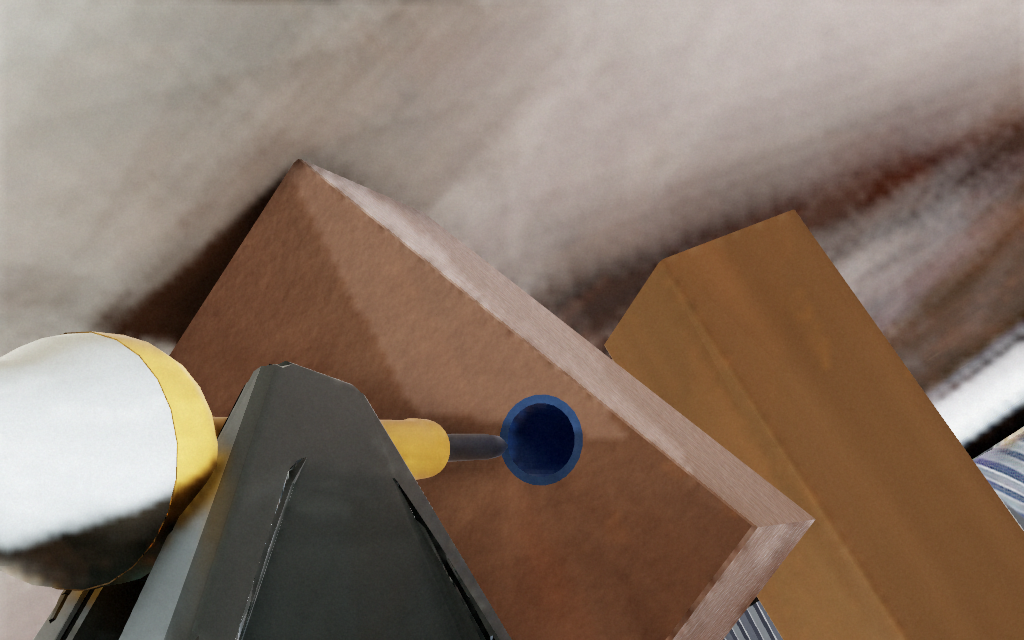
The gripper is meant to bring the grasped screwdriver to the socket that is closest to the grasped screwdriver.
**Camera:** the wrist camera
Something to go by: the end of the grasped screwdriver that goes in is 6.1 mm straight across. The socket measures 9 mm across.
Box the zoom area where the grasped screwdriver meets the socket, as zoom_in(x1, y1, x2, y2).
zoom_in(380, 280, 680, 580)
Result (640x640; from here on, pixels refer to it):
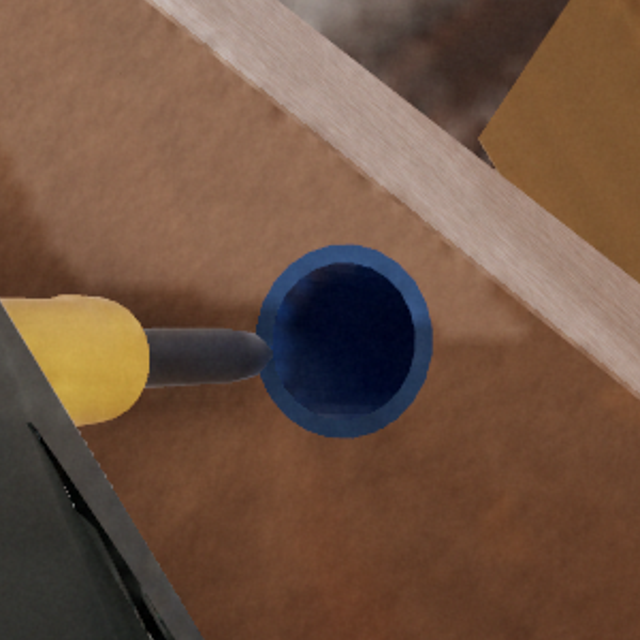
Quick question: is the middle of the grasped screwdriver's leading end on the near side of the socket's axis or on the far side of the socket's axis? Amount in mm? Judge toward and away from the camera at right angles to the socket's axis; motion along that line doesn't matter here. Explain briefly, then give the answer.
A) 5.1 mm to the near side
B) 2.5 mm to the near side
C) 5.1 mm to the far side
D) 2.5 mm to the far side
Leading end at [267, 354], socket at [342, 340]
Gap along the axis ≈ 4.7 mm
Pushed straight in, it lands at [302, 356]
Its miss has a component of 39.0 px to the far side
Scale that way ≈ 15.88 px/mm
Offset = 39.0 / 15.88 = 2.5 mm
=> D
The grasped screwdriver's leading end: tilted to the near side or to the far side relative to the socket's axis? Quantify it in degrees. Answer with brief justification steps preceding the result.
If it were straight, the grasped screwdriver would be seen about 25° from end-on
It's seen about 23° from end-on
Its rear end leans 25 - 23 = 2° to the near side, so its leading end points to the far side
=> Far side, 2°
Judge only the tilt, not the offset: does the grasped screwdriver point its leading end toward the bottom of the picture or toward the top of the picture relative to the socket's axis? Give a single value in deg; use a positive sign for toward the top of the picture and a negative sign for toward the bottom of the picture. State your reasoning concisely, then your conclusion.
Leading end at [267, 354]
20 mm back along its center line: [103, 359]
If it were straight, that would be at [92, 341]
The difference has a component of 17.3 px toward the bottom of the picture
At about 20.73 px/mm, that's 17.3 / 20.73 = 0.8 mm
Its rear end leans asin(0.8 / 20) = 2° that way, so its leading end points toward the top of the picture
=> 2
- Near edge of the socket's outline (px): [415, 346]
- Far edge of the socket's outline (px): [271, 335]
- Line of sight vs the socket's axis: 24°
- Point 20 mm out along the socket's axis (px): [183, 326]
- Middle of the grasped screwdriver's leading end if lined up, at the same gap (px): [309, 337]
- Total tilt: 3°
